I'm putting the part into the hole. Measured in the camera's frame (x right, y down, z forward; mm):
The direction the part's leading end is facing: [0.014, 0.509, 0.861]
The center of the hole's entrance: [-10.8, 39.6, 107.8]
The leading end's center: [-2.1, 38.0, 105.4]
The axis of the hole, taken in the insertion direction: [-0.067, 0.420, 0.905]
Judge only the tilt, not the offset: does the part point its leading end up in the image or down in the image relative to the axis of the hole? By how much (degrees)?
6 degrees down

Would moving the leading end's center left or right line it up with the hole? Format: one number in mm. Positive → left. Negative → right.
8

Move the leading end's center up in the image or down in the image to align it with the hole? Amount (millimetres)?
0 mm

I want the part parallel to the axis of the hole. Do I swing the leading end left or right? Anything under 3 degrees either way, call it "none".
Left
